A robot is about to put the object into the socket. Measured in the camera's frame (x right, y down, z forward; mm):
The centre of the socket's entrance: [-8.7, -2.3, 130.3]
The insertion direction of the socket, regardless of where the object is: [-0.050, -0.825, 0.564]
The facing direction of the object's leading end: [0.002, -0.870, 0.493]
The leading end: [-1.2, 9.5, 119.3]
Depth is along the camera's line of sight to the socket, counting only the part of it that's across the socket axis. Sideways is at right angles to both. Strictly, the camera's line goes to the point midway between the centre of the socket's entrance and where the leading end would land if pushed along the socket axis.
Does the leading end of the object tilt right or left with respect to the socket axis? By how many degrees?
3° right
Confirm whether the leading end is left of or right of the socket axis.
right
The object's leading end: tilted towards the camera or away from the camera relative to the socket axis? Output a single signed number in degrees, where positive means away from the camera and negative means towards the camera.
-5
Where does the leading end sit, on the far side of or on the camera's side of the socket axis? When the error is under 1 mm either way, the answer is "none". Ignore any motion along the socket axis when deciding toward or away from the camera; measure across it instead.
camera's side
